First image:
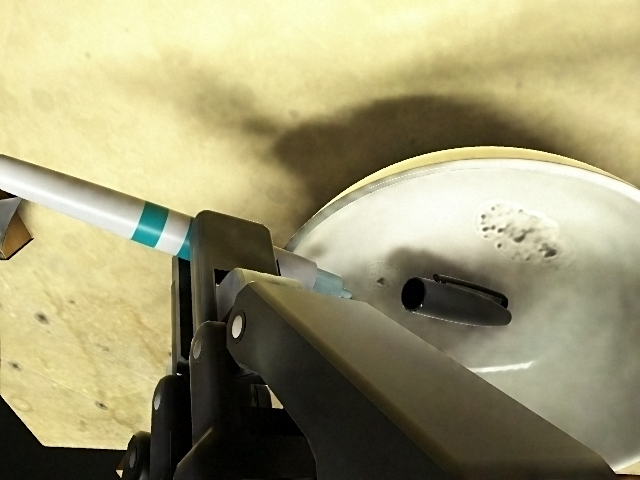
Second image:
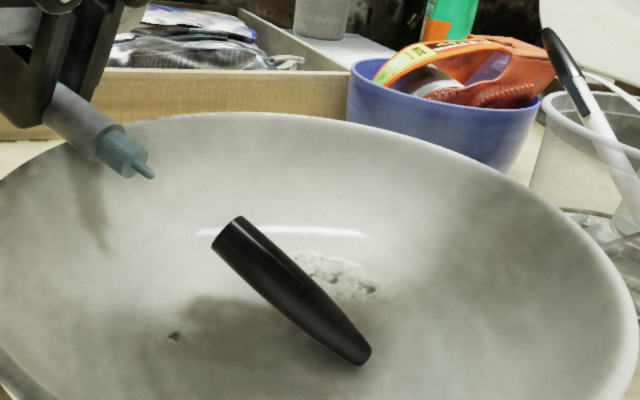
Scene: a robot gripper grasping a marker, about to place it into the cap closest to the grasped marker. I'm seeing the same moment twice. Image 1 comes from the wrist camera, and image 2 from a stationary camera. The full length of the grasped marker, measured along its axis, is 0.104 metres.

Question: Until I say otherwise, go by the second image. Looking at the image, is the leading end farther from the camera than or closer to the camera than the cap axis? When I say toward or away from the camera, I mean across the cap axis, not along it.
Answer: closer
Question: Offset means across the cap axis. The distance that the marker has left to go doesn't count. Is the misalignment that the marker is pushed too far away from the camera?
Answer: No
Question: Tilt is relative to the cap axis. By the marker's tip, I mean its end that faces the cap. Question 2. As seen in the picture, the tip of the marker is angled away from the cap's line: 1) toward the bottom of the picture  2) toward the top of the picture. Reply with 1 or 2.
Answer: 2
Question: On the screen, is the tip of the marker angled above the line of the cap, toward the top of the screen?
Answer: Yes
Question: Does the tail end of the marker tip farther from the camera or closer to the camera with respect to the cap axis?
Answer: farther
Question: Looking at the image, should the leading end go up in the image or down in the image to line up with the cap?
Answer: up
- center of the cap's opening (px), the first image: (413, 293)
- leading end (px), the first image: (351, 295)
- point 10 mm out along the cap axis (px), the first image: (391, 288)
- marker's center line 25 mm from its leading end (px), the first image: (282, 271)
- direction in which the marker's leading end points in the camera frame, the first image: [0.85, 0.33, 0.41]
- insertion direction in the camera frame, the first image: [0.82, 0.24, 0.51]
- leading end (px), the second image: (153, 177)
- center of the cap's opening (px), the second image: (226, 231)
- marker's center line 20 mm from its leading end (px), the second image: (98, 137)
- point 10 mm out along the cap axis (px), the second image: (199, 207)
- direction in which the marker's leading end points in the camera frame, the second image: [0.81, 0.56, -0.16]
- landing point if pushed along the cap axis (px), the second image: (217, 235)
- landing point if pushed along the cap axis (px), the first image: (404, 307)
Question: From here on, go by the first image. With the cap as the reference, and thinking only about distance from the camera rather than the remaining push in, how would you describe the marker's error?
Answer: Further from the camera than the target
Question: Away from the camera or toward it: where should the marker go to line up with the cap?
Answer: Toward it
